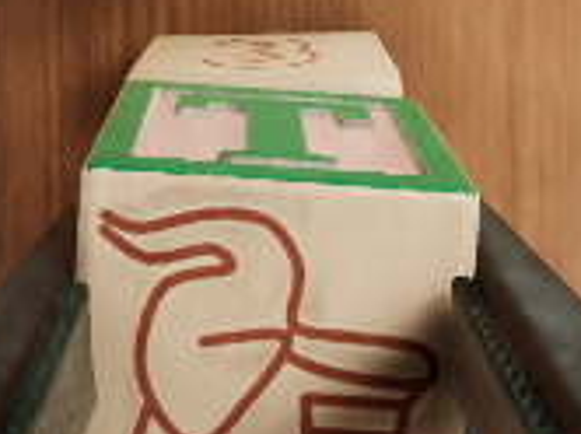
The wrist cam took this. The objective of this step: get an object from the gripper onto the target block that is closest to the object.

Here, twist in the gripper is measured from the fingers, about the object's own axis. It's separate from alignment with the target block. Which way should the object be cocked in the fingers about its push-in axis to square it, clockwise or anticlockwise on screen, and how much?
anticlockwise, 6°
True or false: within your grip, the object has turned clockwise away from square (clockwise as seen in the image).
True
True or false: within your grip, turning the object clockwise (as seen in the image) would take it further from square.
True
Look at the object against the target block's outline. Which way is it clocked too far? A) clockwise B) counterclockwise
A
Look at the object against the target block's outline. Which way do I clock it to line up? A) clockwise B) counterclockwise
B
